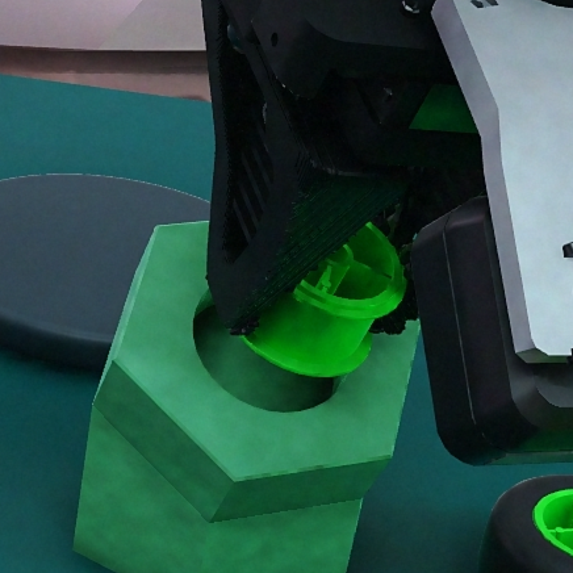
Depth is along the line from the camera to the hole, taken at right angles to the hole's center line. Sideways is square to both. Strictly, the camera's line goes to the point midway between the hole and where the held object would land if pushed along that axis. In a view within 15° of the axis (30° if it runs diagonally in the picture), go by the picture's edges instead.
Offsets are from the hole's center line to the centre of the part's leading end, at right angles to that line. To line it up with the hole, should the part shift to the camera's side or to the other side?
the camera's side
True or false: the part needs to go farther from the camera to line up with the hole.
False
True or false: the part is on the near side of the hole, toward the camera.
False
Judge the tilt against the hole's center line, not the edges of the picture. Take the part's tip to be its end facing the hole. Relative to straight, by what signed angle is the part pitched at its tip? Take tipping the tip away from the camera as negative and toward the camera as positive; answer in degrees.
+15°
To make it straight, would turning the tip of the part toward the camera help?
No
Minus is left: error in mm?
1.9 mm
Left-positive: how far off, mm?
-1.9 mm
